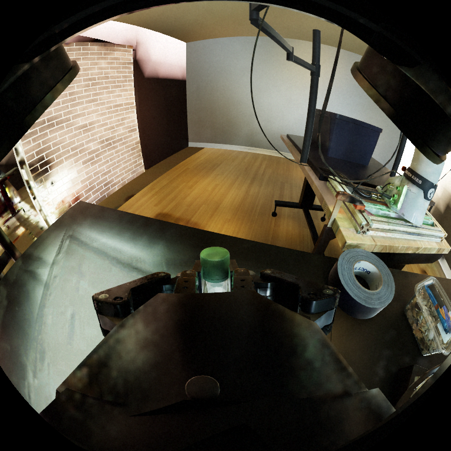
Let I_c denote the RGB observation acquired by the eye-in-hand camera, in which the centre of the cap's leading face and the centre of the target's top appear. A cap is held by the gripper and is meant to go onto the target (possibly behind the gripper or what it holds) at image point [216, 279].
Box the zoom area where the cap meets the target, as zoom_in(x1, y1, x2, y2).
zoom_in(160, 230, 260, 330)
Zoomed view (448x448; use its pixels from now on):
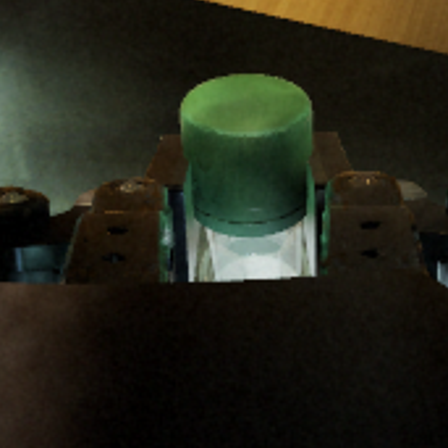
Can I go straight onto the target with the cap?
Not yet. Swing the cap's upper end 19° closer to the camera, pivoting on its lower end. Then push it straight on.
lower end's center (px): [250, 200]
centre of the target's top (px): [252, 221]
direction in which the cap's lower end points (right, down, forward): [0.01, 0.94, 0.35]
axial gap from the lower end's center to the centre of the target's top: 5.5 mm
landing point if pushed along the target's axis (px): [251, 215]
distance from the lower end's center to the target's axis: 1.6 mm
